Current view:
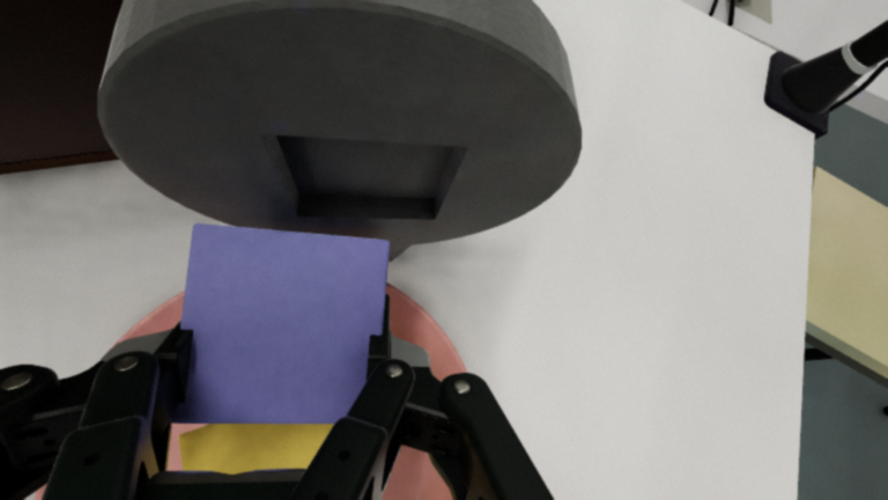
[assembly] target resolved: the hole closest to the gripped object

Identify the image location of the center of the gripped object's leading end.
[311, 240]

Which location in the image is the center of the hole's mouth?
[369, 187]

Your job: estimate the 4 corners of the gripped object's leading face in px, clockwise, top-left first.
[191, 222], [390, 239], [385, 251], [255, 240]

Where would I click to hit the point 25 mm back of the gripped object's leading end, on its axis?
[305, 304]

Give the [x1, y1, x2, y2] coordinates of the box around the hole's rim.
[259, 133, 468, 219]

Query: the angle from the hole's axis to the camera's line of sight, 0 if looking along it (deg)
63.8

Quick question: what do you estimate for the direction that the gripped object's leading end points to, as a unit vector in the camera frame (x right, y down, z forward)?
[0.07, -0.99, 0.08]

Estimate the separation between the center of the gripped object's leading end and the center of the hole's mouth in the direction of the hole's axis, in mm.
15

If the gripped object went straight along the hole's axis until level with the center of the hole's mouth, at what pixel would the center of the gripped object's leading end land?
[313, 204]

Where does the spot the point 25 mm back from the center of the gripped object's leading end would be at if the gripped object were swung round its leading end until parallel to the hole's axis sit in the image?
[308, 304]

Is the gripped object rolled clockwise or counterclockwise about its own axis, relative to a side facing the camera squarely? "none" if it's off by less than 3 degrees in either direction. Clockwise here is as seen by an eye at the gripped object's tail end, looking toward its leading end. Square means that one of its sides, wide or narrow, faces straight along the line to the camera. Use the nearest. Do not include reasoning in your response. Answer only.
Counterclockwise

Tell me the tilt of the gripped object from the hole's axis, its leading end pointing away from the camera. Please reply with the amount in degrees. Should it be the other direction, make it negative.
-13.6

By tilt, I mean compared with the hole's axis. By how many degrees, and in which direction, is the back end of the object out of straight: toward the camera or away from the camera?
13.6°, away from the camera

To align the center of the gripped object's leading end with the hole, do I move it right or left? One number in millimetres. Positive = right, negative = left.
21

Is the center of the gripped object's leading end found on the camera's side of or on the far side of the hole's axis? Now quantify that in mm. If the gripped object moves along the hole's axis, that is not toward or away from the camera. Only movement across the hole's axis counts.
19 mm to the far side

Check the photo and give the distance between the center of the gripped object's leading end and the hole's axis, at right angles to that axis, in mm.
28
